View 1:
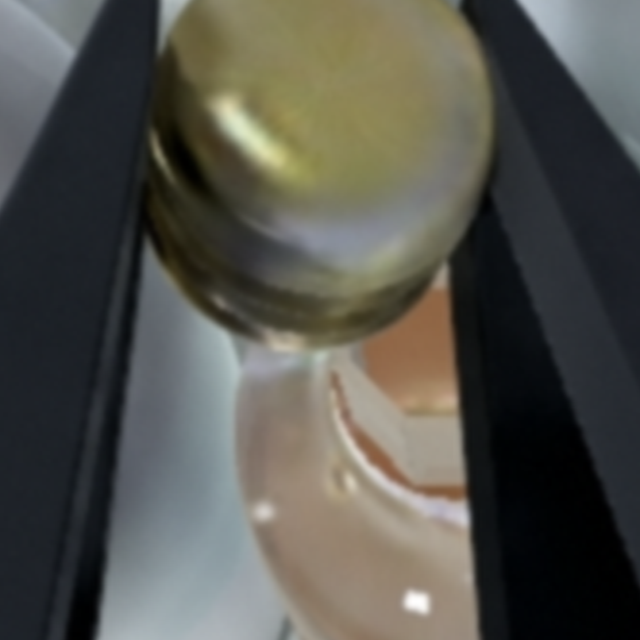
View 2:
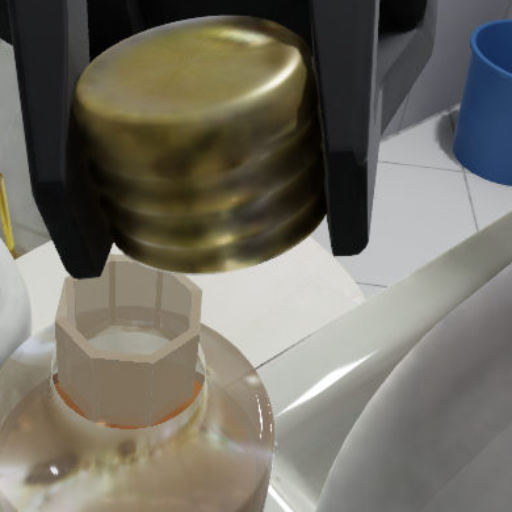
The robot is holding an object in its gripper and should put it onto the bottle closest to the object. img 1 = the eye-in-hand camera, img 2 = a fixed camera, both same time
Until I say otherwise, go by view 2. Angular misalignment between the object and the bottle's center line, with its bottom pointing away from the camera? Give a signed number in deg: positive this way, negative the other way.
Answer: -4

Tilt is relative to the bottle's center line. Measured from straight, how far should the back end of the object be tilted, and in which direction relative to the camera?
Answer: 4°, toward the camera

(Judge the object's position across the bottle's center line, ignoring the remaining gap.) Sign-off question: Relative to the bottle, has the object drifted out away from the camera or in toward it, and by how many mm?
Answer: In toward the camera, 3 mm

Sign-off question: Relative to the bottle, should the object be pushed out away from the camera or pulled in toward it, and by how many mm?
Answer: Out away from the camera, 3 mm

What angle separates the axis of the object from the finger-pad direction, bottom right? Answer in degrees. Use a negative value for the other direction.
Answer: 1

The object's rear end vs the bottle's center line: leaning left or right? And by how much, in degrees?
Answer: Left, 15°
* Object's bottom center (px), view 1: (297, 182)
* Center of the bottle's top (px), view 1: (439, 315)
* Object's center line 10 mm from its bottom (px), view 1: (313, 131)
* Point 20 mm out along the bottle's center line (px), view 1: (423, 217)
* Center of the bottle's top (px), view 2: (130, 304)
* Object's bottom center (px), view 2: (217, 201)
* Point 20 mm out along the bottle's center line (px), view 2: (134, 191)
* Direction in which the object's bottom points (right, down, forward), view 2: [0.20, 0.79, 0.58]
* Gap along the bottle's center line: 22 mm
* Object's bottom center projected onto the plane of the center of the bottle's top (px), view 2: (202, 325)
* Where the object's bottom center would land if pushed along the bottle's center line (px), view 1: (329, 291)

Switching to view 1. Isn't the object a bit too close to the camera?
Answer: No

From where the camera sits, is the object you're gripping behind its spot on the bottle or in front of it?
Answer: Behind
